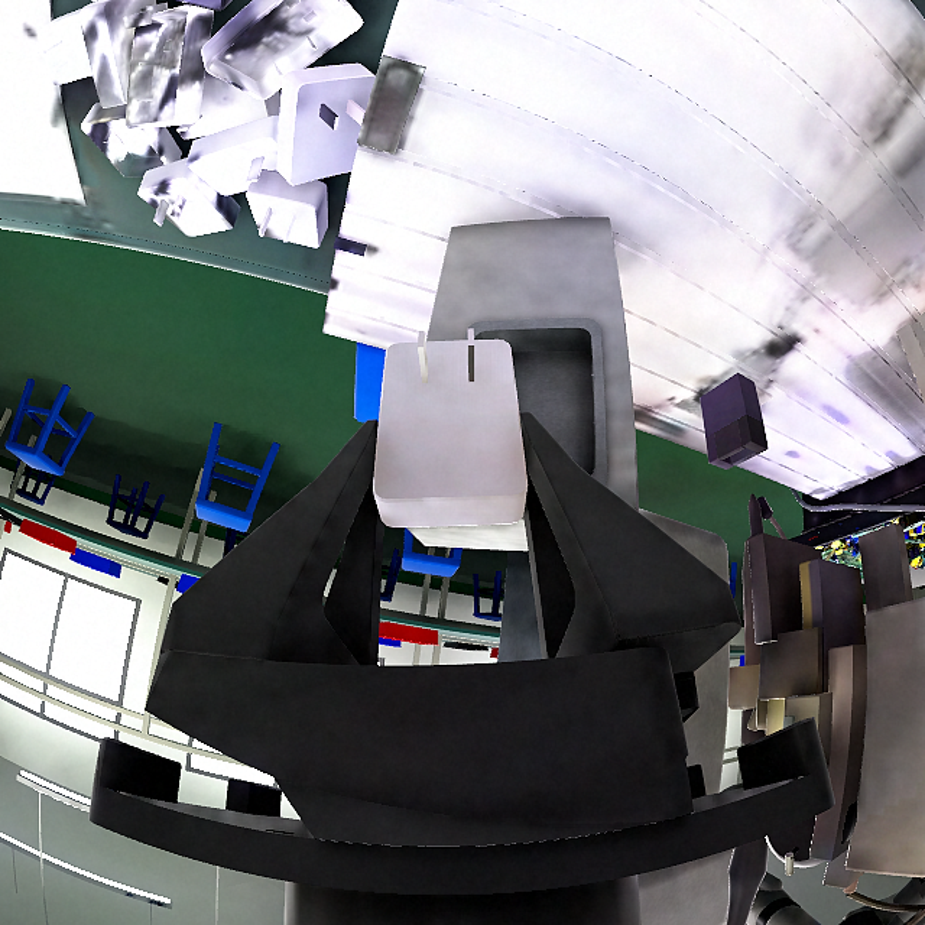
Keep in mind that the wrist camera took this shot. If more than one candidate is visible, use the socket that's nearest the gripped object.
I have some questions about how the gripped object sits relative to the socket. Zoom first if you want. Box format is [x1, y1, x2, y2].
[120, 200, 670, 750]
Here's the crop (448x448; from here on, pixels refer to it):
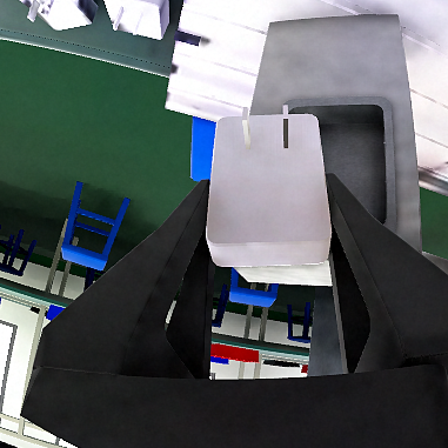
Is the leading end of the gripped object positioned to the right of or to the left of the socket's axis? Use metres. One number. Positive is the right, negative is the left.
-0.027
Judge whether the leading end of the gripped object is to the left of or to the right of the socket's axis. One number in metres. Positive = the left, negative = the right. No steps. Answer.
+0.027
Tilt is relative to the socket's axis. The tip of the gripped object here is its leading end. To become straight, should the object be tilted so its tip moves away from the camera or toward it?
It should be tilted so its tip moves away from the camera.
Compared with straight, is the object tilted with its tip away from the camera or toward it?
It's tilted with its tip toward the camera.
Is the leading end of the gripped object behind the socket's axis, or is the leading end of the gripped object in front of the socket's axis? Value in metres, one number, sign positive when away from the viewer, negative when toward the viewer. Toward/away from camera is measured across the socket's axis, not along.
-0.014
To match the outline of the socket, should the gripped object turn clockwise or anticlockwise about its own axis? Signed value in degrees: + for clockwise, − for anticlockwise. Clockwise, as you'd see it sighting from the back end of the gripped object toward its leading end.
+9
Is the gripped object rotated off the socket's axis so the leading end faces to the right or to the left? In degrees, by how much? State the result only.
12° left
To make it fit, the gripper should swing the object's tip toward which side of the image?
Right
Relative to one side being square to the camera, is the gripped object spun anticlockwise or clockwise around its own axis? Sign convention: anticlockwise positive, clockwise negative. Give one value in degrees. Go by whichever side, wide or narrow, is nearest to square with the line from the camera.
-2
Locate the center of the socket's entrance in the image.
(332, 159)
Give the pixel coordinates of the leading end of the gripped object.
(269, 196)
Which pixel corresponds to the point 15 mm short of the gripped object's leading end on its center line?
(267, 169)
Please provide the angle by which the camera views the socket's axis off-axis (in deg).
34
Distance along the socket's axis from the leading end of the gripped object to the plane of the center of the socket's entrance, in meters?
0.011 m
